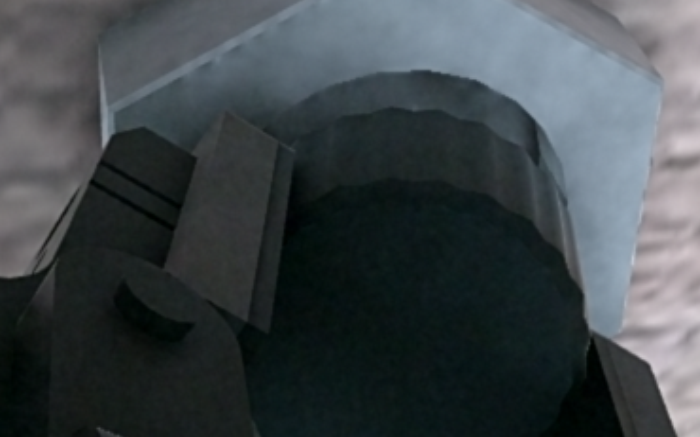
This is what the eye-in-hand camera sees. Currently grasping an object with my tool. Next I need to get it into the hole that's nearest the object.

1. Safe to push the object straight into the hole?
No. Tilt the object's rear end 10° right and 11° farther from the camera, pivoting on its leading end. Then push it straight in.
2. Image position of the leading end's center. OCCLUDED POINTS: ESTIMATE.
[404, 268]
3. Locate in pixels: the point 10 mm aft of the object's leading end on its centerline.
[403, 324]
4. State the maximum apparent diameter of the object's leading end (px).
351
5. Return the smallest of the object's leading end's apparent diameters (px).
307
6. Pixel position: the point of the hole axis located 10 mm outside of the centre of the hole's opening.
[415, 296]
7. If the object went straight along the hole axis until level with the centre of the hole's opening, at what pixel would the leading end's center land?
[389, 229]
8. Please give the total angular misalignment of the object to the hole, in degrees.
15
